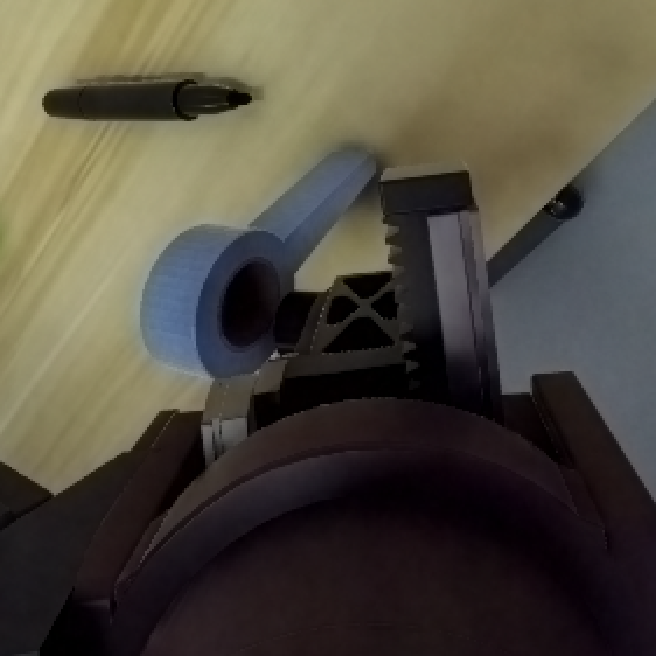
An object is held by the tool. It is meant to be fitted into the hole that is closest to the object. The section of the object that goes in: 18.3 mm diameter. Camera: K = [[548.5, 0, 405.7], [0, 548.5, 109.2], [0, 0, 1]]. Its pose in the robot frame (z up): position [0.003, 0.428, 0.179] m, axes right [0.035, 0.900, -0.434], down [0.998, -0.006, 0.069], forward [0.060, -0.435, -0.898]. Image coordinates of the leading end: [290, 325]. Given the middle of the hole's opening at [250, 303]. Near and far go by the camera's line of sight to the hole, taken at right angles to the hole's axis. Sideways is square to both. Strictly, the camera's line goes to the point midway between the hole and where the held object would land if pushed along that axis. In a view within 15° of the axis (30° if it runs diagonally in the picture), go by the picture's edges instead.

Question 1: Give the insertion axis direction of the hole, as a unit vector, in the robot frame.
[0.00, -1.00, 0.00]
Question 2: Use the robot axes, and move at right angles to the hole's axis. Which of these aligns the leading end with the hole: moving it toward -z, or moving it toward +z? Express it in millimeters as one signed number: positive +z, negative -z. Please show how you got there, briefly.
Move toward the bottom of the picture ≈ -3.3 mm, along [0.87, 0.00, 0.48]
Move away from the viewer ≈ -14.2 mm, along [0.48, 0.00, -0.87]
z: -3.3 × 0.48 + -14.2 × -0.87 = 10.8 mm
So: +10.8
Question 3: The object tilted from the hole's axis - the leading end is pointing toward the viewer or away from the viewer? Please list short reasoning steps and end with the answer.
If it were straight, the object would be seen about 55° from end-on
It's seen about 59° from end-on
Its back end leans 59 - 55 = 4° away from the viewer, so its leading end points toward the viewer
So: Toward
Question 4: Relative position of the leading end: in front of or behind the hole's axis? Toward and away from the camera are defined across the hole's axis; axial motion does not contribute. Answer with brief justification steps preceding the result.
Leading end at [290, 325], hole at [250, 303]
Gap along the axis ≈ 4.1 mm
Pushed straight in, it lands at [279, 322]
Its miss has a component of 32.3 px away from the viewer
Scale that way ≈ 2.27 px/mm
Offset = 32.3 / 2.27 = 14.2 mm
So: Behind
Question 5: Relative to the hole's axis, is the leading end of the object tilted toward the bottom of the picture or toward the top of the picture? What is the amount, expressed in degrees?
Down, 7°
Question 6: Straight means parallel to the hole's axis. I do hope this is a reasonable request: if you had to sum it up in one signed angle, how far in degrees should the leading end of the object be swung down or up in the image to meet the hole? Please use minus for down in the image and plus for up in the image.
+7°
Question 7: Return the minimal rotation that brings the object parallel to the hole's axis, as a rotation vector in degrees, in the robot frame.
[7, 0, -5]
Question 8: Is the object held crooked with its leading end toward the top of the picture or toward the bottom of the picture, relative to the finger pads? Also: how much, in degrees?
Hard to tell from this view: probably between 20° up and 28° down. I'd look again from closer, or from another side.
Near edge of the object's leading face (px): [273, 321]
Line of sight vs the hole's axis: 51°
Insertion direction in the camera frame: [-0.90, 0.01, 0.44]
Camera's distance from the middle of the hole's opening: 15.8 cm
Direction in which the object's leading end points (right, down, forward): [-0.94, 0.09, 0.33]
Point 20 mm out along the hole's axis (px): [313, 315]
